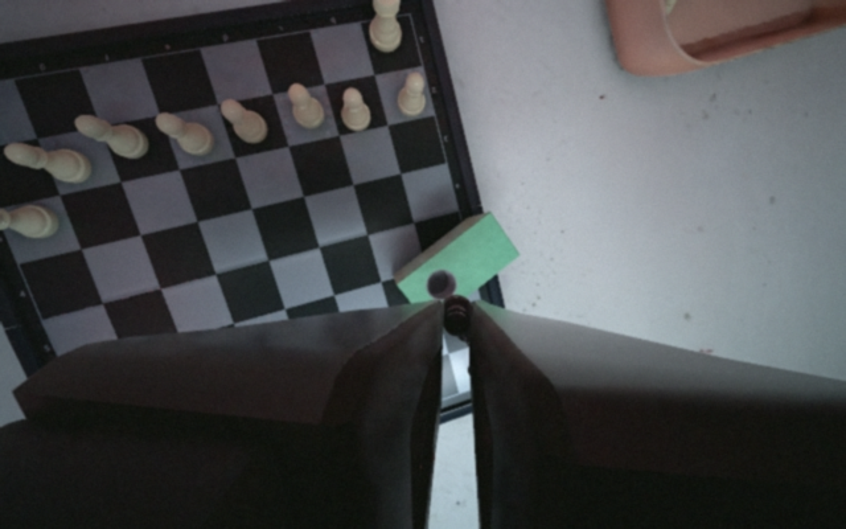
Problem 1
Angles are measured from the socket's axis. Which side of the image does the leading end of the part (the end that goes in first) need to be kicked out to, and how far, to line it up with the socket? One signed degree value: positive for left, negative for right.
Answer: 15°
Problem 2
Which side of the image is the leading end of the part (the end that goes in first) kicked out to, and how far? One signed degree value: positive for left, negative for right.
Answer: -15°
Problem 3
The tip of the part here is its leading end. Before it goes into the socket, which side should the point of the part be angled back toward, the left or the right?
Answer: It should be angled back toward the left.
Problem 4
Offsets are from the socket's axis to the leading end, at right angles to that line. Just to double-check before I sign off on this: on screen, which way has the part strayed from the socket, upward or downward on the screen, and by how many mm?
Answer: Downward, 5.3 mm
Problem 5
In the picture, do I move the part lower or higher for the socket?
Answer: Move it higher in the picture.
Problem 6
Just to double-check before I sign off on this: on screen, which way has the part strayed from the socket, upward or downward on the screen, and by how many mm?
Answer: Downward, 5.3 mm
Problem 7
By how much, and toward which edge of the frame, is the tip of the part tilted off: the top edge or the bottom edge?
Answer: 2° toward the bottom edge
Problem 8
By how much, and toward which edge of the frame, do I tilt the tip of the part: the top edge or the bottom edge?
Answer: 2° toward the top edge
